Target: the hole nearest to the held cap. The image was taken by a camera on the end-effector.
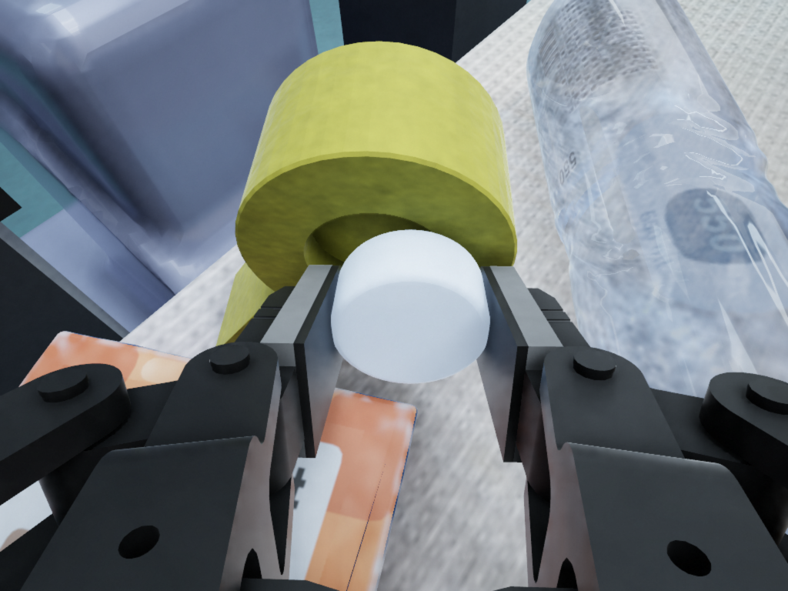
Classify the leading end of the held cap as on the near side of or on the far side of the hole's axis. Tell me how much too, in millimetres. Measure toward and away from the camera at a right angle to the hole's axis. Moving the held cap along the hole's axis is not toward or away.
0 mm
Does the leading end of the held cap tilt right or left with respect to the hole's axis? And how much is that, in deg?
0°
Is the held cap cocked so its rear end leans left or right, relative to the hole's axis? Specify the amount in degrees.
0°
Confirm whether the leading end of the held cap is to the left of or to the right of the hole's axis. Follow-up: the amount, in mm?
8 mm right
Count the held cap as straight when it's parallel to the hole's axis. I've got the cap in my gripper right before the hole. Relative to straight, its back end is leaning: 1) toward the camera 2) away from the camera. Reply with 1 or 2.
1
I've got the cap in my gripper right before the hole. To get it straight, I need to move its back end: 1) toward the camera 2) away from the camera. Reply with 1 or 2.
2
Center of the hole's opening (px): (376, 261)
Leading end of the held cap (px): (409, 287)
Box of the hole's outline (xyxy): [303, 213, 448, 298]
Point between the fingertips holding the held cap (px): (409, 317)
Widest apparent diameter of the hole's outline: 145 px
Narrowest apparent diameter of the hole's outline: 85 px
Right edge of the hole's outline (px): (447, 265)
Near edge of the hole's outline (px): (376, 213)
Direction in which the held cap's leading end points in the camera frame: [0.03, -0.67, 0.74]
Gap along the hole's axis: 6 mm
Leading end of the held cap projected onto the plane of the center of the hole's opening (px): (410, 263)
